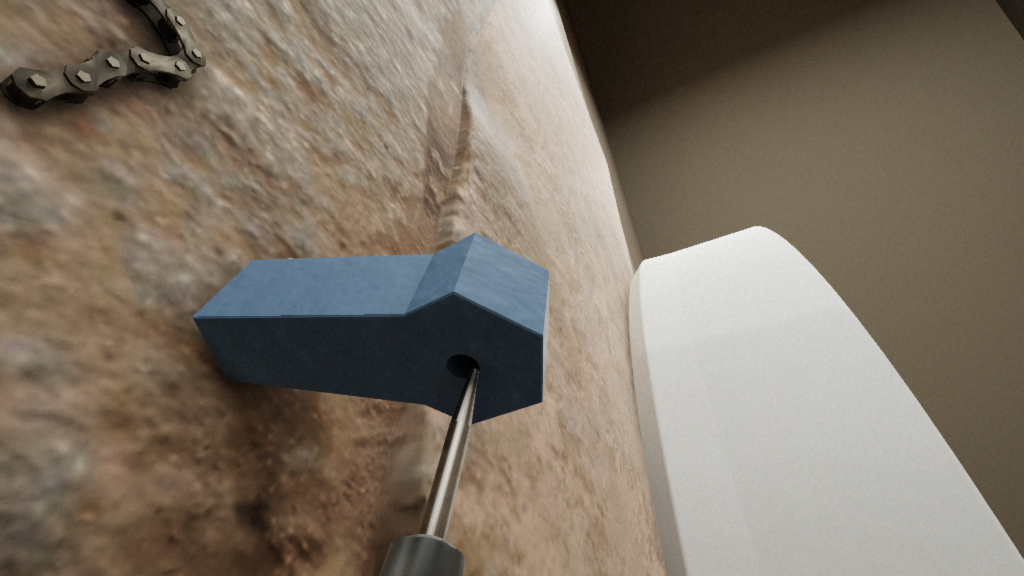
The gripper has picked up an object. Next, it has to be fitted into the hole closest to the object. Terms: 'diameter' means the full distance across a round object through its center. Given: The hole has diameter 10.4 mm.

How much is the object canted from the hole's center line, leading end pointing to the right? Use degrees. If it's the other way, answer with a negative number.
0

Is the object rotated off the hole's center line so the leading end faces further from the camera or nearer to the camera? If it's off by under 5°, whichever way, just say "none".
none

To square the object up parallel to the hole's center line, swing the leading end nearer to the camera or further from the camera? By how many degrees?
1° further
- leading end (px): [474, 370]
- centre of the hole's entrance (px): [463, 366]
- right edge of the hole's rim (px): [479, 371]
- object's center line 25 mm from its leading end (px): [456, 441]
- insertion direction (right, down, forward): [0.12, -0.58, 0.80]
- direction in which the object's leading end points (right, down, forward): [0.12, -0.60, 0.79]

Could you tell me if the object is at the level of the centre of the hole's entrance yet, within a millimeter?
yes
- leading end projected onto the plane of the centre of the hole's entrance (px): [474, 369]
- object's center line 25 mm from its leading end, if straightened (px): [456, 440]
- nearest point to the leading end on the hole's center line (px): [462, 368]
